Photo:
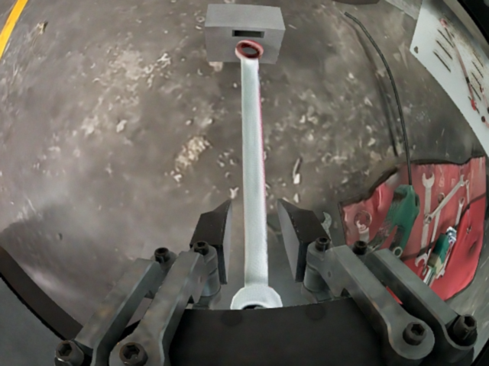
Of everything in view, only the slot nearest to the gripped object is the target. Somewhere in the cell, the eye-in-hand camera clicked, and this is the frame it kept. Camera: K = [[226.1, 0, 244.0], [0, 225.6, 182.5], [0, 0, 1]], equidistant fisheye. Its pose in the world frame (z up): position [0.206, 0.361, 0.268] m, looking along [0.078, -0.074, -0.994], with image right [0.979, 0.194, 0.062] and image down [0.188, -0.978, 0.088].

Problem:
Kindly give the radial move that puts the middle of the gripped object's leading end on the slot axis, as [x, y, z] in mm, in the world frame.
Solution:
[-1.1, 1.7, 5.4]
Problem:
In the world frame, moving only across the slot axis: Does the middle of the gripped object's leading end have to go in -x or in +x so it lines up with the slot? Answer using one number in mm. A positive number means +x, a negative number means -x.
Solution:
-1
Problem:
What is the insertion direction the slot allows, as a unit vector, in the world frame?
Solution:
[-0.18, 0.92, -0.34]
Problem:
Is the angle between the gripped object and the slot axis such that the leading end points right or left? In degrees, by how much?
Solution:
0°
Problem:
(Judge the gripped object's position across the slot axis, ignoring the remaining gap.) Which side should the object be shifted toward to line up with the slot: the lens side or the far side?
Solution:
the lens side
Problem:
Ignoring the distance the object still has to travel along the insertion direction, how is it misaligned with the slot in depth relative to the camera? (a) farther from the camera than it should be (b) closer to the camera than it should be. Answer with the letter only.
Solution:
a
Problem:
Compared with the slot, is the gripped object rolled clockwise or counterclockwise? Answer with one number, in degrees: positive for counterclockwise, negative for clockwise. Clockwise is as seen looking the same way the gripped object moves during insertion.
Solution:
-5
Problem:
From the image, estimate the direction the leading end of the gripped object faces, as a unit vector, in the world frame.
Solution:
[-0.19, 0.93, -0.33]
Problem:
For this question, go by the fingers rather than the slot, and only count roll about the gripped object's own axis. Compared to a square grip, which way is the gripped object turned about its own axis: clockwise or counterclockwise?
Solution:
clockwise
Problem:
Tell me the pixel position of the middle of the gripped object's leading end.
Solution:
(248, 42)
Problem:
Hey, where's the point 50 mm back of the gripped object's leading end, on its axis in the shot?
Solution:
(250, 83)
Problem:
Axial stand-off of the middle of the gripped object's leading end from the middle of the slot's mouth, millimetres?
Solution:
6 mm
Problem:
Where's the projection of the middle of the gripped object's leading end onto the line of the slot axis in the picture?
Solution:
(248, 37)
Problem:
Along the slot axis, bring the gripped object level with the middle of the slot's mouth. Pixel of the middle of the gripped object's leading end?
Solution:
(248, 38)
